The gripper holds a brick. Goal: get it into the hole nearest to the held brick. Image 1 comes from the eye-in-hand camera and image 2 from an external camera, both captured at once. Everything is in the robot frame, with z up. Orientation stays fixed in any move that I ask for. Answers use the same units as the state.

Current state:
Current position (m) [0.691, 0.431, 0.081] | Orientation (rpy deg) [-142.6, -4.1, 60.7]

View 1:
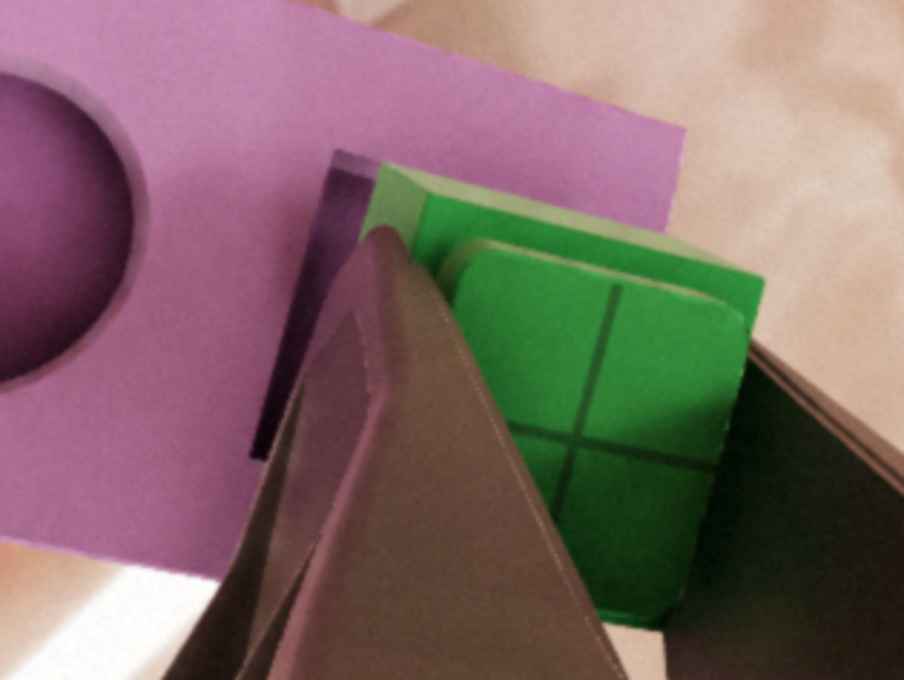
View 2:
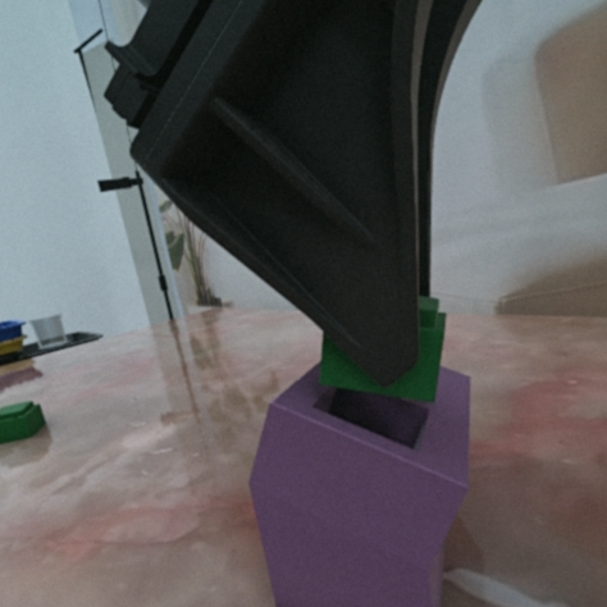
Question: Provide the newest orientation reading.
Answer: [-142.6, -4.1, 60.7]

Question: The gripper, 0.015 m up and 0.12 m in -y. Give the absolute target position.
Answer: [0.691, 0.311, 0.096]
